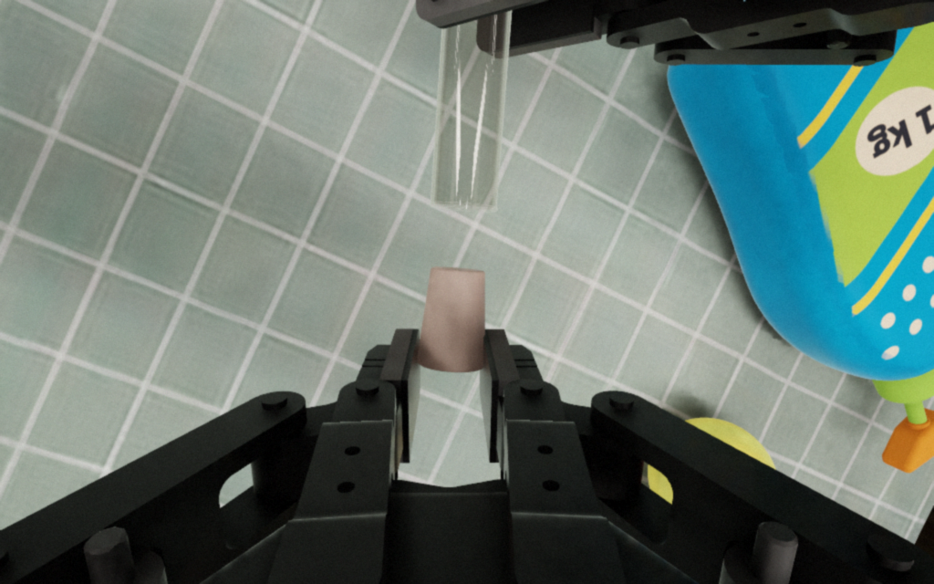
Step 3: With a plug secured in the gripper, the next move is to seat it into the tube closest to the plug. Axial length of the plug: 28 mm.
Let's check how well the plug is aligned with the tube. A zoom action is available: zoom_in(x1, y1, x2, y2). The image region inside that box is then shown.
zoom_in(320, 160, 540, 380)
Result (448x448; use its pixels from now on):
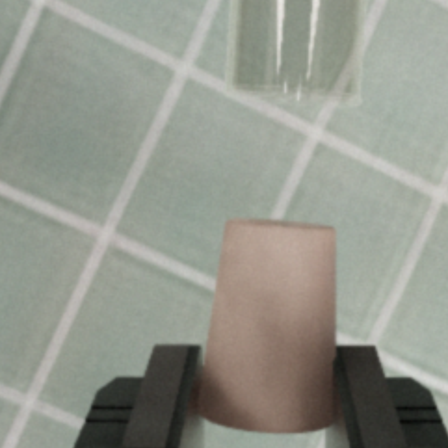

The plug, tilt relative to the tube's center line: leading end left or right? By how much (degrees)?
0°

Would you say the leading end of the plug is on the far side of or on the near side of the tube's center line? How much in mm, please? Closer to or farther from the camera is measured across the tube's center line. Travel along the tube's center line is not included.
Hard to tell from this view: somewhere between 13.0 mm to the near side and 9.0 mm to the far side. A closer look or another angle would help.

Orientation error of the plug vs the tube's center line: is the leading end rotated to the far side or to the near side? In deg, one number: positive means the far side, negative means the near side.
+1

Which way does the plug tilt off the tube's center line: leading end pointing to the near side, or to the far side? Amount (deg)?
1° to the far side
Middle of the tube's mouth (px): (291, 100)
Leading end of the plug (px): (281, 222)
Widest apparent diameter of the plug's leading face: 112 px
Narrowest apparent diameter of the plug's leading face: 6 px
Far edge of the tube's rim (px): (291, 103)
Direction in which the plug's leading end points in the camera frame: [0.08, -0.99, -0.09]
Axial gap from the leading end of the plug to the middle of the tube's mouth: 17.0 mm
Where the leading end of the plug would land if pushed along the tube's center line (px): (289, 99)
